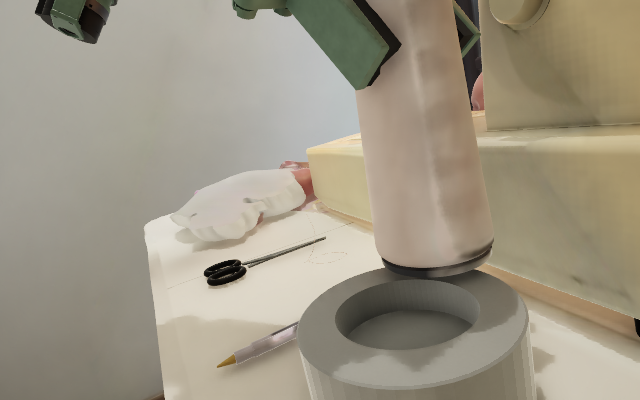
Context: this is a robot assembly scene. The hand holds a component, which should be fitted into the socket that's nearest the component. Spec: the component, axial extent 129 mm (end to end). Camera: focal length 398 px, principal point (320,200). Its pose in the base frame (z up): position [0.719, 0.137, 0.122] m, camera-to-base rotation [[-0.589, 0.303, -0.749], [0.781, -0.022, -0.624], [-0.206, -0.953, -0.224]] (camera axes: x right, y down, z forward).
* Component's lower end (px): (435,255)
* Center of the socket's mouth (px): (404,309)
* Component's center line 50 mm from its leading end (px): (420,158)
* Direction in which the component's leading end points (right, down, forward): [0.20, 0.95, 0.22]
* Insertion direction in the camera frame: [0.21, 0.95, 0.22]
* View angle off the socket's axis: 60°
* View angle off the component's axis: 67°
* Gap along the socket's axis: 2.8 mm
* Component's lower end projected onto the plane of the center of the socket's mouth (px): (435,261)
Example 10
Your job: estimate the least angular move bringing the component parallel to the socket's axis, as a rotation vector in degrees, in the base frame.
[0, 0, 0]
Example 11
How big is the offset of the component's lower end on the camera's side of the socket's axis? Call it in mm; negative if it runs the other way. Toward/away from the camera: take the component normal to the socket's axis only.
-43.4
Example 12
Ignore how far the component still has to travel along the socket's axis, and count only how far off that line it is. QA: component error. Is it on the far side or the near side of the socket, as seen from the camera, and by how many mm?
Far side, 43.4 mm
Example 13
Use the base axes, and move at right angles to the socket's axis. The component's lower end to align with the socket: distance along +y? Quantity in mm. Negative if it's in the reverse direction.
4.4
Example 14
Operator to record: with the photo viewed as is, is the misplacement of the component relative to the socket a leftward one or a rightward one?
Rightward
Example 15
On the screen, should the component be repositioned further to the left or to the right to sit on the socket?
It should be repositioned further to the left.
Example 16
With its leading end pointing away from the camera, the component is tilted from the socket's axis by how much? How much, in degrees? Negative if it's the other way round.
0
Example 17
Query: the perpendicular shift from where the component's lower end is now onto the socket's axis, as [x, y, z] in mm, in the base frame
[46.5, 4.4, 0.0]
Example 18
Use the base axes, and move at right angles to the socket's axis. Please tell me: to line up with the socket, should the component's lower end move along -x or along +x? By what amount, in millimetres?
+x, 46.5 mm
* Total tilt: 0°
